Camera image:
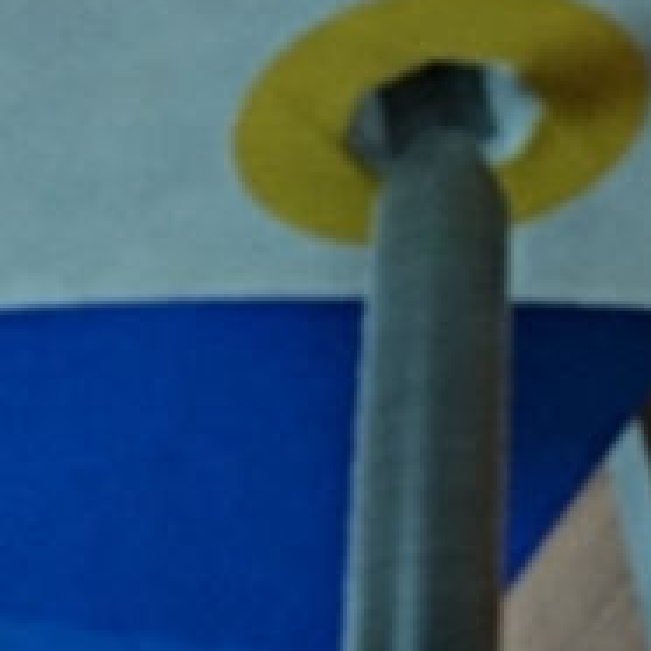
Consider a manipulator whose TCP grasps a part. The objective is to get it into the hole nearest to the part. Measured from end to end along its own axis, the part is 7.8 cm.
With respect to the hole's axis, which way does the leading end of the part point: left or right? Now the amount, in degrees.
12 deg right
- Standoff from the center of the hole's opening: 1.8 mm
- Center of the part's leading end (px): [446, 146]
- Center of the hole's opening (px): [443, 128]
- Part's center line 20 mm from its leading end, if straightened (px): [509, 427]
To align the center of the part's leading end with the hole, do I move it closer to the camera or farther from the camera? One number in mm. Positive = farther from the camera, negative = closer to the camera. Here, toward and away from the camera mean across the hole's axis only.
0.4
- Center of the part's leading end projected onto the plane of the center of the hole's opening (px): [442, 125]
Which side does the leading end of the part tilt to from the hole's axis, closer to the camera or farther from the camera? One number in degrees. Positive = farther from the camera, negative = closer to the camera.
2
